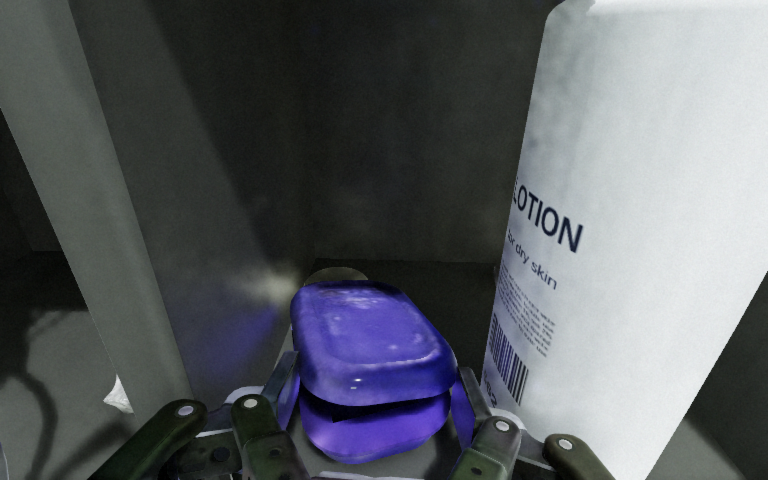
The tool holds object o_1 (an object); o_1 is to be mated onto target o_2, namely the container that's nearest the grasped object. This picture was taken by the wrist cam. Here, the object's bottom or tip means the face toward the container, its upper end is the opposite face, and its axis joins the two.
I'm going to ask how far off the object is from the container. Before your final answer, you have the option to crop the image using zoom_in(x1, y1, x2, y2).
zoom_in(210, 150, 540, 480)
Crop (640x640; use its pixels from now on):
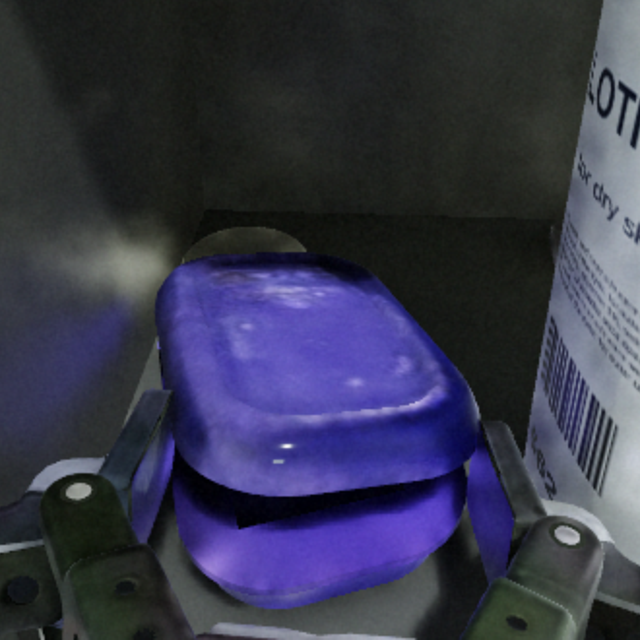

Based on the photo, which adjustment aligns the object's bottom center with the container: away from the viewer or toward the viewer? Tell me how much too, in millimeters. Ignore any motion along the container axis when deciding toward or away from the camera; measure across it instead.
0.5 mm away

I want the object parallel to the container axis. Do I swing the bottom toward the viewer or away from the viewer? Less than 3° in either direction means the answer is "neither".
away

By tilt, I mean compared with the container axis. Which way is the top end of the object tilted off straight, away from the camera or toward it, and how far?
Away from the camera, 13 degrees

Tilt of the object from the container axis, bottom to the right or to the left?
left
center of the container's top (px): (296, 395)
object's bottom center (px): (297, 355)
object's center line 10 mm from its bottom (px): (300, 322)
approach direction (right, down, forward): [-0.01, 0.88, 0.47]
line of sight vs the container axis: 45°
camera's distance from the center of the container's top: 21.6 cm
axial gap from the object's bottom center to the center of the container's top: 15.1 mm
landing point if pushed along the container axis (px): (298, 396)
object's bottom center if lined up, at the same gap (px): (295, 354)
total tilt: 14°
